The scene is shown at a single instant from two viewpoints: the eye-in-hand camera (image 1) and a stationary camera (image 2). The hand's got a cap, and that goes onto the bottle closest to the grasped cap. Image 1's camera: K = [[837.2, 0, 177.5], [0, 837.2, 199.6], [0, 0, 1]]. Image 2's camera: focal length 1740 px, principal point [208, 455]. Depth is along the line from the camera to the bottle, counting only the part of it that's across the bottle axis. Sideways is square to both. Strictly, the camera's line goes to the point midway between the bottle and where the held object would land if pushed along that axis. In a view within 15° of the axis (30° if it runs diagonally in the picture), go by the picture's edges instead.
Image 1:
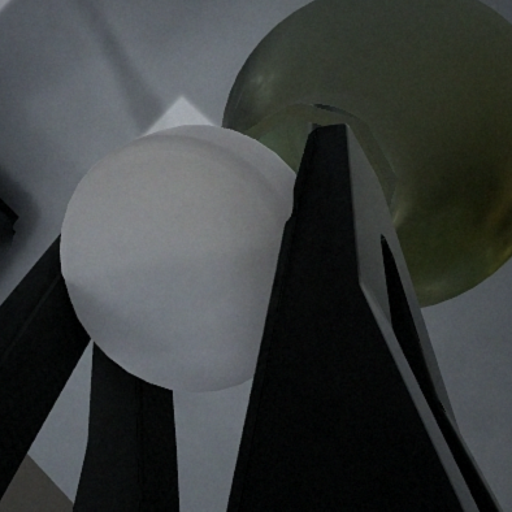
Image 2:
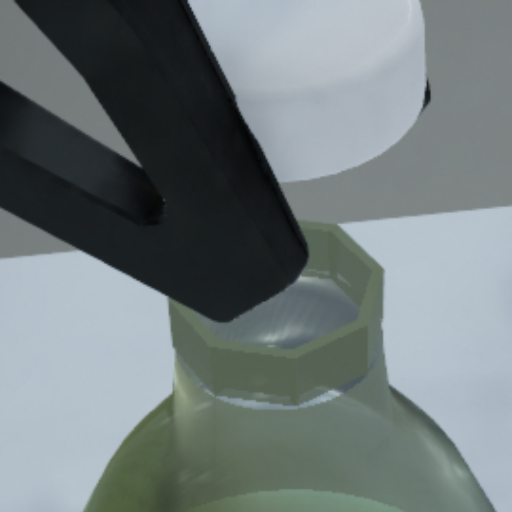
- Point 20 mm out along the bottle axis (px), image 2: [270, 147]
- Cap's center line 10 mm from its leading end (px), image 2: [279, 29]
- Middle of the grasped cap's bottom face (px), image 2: [286, 106]

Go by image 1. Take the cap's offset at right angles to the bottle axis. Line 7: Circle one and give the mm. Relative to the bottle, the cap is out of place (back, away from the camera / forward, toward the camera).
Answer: Back, away from the camera, 7.6 mm

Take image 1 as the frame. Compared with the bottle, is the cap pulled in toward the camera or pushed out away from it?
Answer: Pushed out
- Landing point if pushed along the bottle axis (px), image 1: [255, 217]
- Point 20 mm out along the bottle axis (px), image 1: [257, 218]
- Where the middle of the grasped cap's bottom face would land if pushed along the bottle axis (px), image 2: [291, 243]
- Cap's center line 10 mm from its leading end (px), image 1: [177, 266]
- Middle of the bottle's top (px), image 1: [298, 194]

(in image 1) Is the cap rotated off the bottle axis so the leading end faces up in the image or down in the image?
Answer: Up

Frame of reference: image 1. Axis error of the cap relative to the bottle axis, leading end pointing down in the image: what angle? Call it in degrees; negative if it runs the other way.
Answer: -3
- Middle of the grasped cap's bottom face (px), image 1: [207, 244]
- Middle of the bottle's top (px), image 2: [276, 283]
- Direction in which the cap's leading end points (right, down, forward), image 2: [0.11, 0.70, 0.70]
